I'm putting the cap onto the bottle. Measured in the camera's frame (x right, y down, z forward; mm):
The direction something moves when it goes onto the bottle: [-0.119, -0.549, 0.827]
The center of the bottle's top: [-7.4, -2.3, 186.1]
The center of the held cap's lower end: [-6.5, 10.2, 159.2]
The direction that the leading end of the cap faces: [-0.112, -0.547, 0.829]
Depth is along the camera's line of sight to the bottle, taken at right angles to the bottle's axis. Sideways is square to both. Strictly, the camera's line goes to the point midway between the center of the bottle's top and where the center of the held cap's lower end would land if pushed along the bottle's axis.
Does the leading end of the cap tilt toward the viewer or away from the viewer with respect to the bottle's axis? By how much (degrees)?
0 deg

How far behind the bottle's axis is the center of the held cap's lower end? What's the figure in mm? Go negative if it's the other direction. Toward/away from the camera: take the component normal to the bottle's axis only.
-4.7

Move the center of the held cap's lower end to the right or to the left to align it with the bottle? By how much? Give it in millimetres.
right, 2.1 mm

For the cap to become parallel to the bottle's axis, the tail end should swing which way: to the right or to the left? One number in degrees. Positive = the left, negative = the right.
0
